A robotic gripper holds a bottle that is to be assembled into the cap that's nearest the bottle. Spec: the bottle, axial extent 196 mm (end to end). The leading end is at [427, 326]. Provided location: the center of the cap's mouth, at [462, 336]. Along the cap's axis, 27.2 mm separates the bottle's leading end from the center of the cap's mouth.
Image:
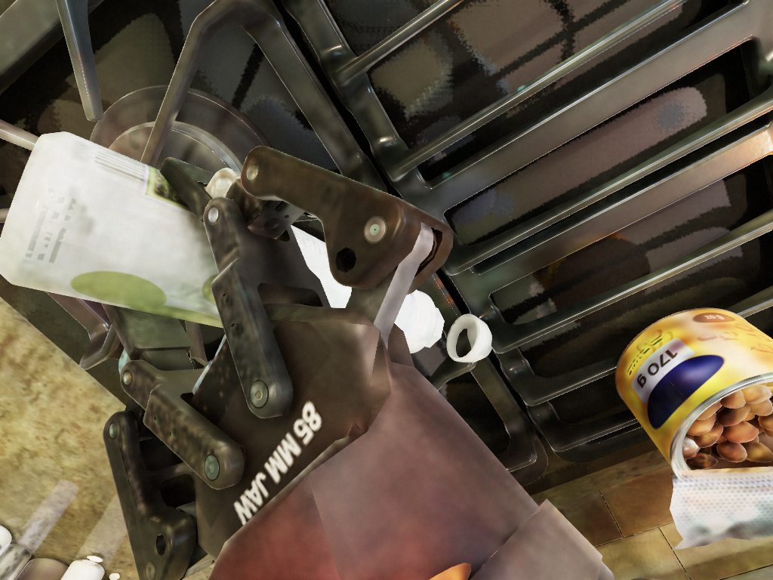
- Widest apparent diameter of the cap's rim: 43 px
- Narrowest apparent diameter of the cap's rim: 27 px
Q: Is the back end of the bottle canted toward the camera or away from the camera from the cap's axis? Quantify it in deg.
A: 12° toward
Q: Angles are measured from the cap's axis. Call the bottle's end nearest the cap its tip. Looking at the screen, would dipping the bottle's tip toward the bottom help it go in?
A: Yes
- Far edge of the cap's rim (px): [449, 332]
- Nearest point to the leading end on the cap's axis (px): [428, 324]
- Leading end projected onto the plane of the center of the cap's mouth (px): [461, 339]
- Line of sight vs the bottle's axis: 44°
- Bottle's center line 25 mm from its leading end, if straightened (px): [394, 314]
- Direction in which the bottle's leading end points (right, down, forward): [0.73, 0.26, 0.63]
